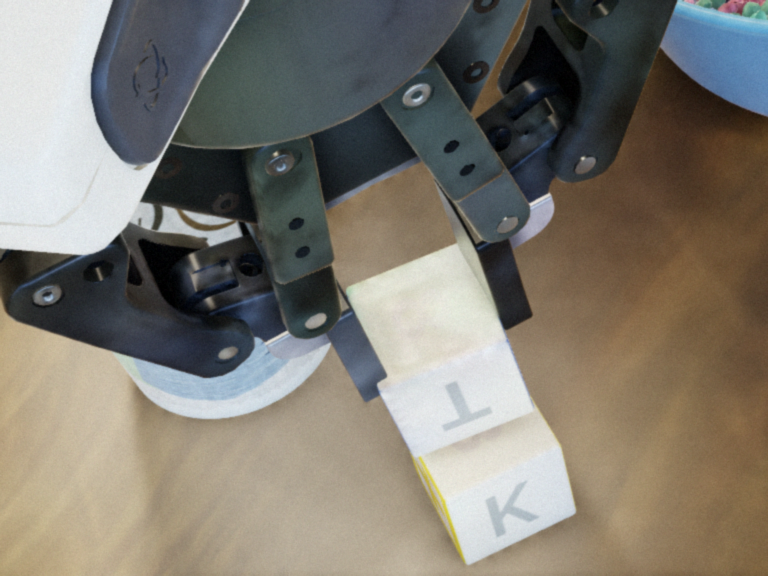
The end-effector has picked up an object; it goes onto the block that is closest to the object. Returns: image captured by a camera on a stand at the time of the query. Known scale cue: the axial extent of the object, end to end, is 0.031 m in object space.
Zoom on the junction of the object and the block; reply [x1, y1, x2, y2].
[340, 236, 680, 576]
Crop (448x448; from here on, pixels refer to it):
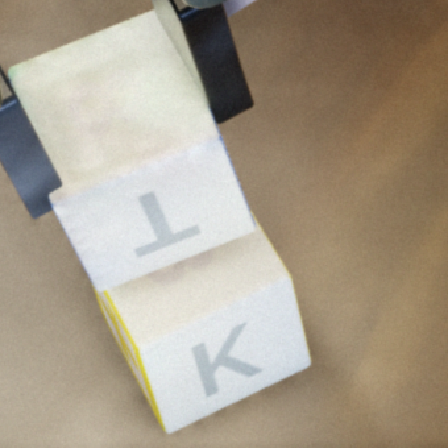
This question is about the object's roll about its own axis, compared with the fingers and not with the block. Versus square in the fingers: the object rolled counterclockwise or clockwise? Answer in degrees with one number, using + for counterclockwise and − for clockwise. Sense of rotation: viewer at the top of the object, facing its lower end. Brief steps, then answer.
Across its lower end, its midline runs from (74, 226) to (232, 163)
Square in the fingers, that would run from (77, 235) to (228, 155)
So it's rolled about 8° clockwise
Answer: -8
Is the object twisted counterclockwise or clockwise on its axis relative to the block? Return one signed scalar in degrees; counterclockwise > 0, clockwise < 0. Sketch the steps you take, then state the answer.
Across its lower end, its midline runs from (74, 226) to (232, 163)
Matched to the block, that would run from (78, 235) to (228, 155)
So it's rolled about 8° clockwise
Answer: -8
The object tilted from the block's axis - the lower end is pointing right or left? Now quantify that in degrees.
4 degrees right
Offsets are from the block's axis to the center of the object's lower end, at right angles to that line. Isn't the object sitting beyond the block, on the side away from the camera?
Yes
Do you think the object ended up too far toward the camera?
No
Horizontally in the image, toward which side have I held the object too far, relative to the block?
The left.
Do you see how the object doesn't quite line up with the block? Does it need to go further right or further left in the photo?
It needs to go further right.
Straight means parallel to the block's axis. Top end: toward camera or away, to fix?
away
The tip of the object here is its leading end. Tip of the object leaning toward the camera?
No
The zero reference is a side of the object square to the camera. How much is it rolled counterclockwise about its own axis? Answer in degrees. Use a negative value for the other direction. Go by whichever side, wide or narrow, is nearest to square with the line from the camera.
-4
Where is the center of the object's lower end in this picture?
(153, 195)
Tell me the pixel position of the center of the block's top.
(180, 252)
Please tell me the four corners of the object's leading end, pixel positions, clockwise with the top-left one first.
(51, 160), (206, 98), (260, 232), (97, 296)
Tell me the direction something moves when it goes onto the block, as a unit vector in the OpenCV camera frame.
[0.21, 0.63, 0.75]
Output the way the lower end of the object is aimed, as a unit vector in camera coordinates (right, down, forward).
[0.26, 0.53, 0.81]
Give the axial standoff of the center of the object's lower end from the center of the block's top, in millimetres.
3.8
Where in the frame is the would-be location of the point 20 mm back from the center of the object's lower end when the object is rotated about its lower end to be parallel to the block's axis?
(132, 125)
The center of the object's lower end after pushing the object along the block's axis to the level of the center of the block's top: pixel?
(157, 208)
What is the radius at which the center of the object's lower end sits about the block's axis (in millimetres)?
10.8
